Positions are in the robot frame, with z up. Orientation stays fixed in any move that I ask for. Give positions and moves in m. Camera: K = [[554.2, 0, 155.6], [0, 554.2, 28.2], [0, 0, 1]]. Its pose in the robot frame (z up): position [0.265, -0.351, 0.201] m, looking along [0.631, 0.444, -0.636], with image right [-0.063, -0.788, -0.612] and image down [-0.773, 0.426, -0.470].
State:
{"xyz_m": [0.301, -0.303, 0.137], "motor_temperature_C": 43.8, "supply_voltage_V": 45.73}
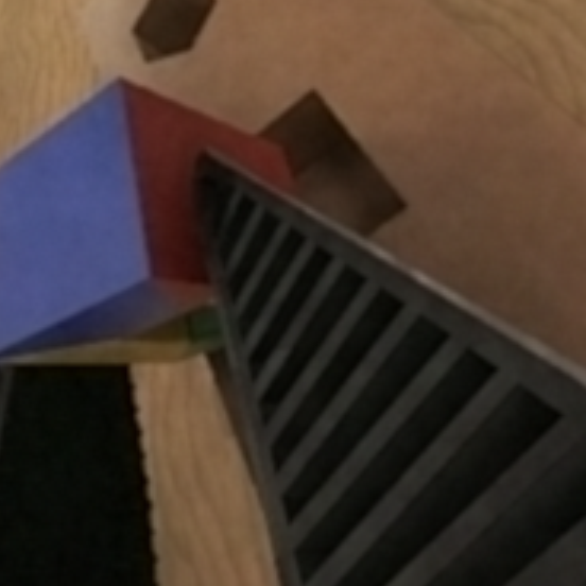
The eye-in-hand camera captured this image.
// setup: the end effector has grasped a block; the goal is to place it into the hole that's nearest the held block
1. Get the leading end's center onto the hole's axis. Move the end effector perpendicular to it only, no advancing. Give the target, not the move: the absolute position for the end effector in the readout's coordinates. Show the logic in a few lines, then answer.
Now at [0.301, -0.303, 0.137]
Move by [0.008, -0.009, 0.000]
x: 0.301 + 0.008 = 0.309
y: -0.303 - 0.009 = -0.312
z: 0.137 + 0.000 = 0.137
So: [0.309, -0.312, 0.137]
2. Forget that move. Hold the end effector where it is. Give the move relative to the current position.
[0.000, 0.000, 0.000]
